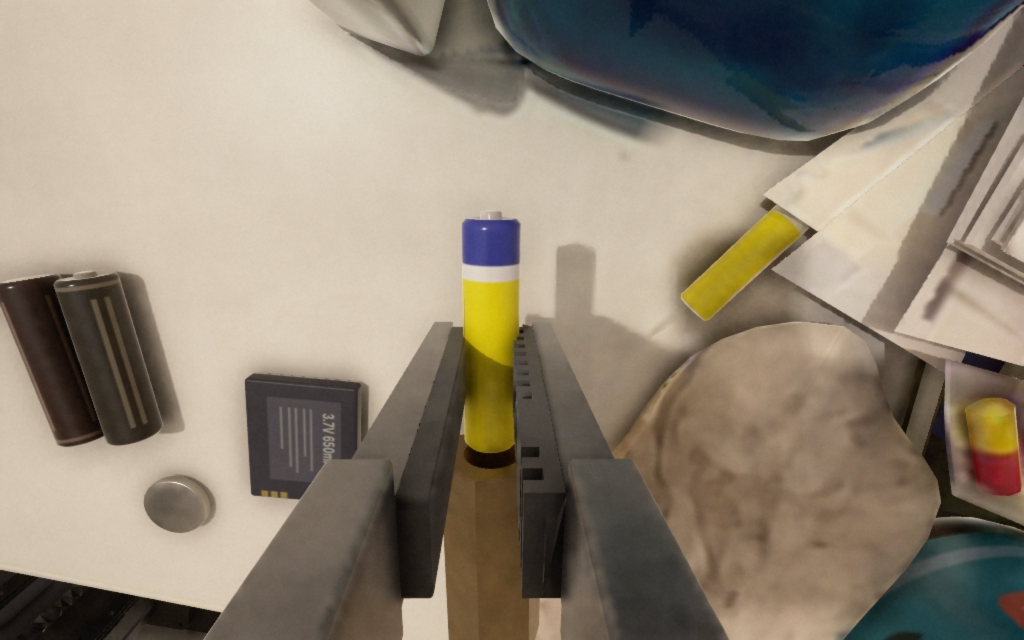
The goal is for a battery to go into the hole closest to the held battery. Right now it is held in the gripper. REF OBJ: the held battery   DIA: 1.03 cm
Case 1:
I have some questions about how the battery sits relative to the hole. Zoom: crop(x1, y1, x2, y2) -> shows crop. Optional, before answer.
crop(330, 250, 630, 550)
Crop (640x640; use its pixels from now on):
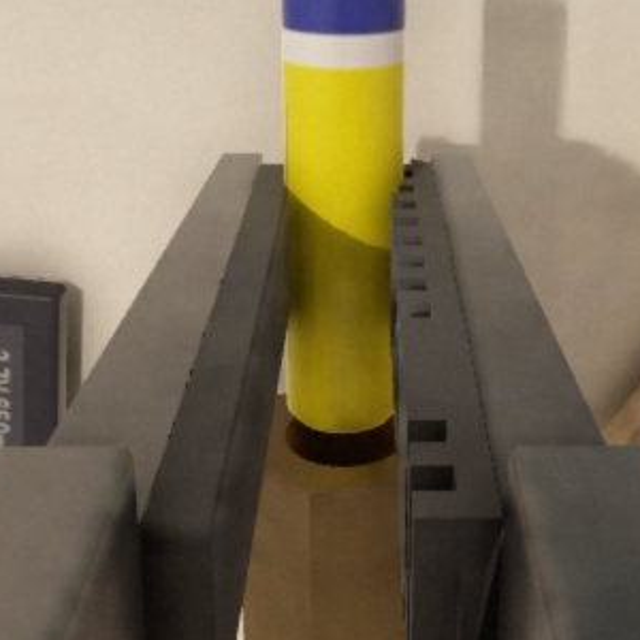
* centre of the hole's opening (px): (346, 432)
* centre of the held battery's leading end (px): (343, 410)
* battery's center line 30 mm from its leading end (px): (343, 88)
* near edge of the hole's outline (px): (346, 467)
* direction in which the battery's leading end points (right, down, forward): [-0.01, 0.97, 0.26]
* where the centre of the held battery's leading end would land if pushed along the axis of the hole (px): (343, 421)
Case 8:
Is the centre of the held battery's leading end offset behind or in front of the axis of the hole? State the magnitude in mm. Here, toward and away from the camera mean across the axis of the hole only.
behind, 2.0 mm
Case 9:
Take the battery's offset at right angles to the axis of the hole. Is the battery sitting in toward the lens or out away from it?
out
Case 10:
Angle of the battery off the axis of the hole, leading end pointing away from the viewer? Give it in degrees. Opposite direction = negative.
-1.0
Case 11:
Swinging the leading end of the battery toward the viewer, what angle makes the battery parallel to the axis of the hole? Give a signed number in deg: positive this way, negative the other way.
-1.0
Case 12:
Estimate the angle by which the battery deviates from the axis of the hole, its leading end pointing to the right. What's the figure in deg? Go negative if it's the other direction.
-0.9
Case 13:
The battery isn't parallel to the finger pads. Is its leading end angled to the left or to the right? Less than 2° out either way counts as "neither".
neither
